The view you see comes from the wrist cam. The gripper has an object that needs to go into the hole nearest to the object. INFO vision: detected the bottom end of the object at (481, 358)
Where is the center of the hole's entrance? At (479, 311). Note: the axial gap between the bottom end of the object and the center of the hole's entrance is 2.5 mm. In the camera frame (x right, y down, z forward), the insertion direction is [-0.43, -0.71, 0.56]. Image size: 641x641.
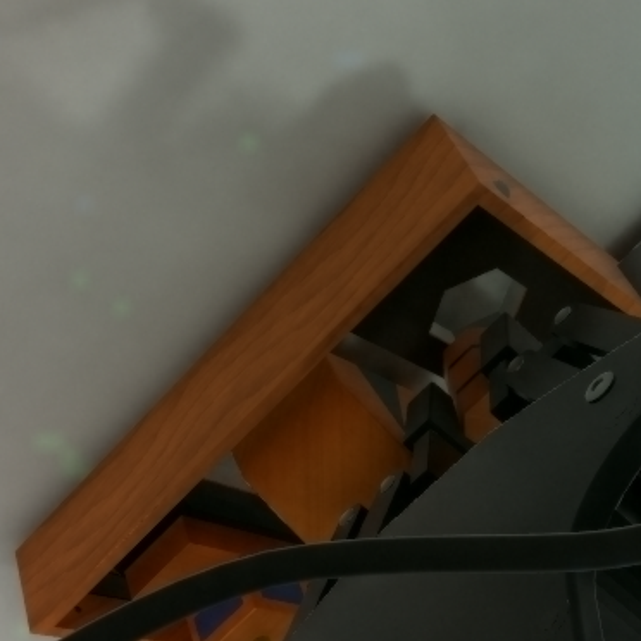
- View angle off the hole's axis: 49°
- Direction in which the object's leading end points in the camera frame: [-0.24, -0.59, 0.77]
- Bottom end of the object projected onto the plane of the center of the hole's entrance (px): (476, 350)
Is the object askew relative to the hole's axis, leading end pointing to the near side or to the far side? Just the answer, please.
Far side
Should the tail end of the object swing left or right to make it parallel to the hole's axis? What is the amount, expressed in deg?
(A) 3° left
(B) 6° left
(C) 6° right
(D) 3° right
C
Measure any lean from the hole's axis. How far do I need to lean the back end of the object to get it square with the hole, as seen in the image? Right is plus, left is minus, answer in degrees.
6°
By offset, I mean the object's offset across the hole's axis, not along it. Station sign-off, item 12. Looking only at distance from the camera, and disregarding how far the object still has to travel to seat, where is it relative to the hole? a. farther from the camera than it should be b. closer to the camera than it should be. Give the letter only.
a
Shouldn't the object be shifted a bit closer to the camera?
Yes
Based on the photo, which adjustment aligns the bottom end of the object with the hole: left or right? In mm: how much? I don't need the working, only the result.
Right, 4.1 mm
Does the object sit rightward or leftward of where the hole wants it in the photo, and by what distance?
Leftward, 4.1 mm
